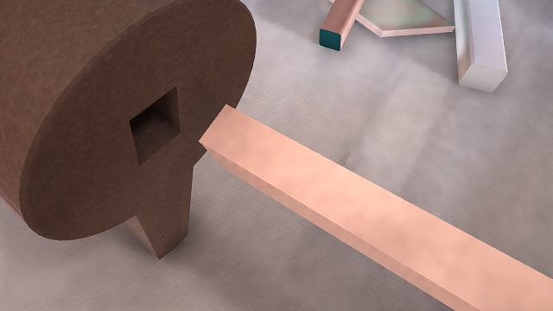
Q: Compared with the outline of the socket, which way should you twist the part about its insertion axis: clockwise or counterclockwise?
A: Twist it clockwise.
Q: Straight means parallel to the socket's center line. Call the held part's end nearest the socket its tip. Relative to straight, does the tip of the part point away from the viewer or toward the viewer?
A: away
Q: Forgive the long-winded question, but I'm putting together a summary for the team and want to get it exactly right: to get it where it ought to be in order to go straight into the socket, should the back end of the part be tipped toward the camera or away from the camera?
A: Away
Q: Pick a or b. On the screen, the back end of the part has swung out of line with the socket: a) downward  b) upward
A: b
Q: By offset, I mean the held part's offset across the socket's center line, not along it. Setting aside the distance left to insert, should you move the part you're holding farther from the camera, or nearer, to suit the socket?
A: Nearer
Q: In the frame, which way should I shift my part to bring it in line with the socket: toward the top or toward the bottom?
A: bottom
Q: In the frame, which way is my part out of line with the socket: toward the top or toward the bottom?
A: top
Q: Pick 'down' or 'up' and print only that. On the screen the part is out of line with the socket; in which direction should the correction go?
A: down
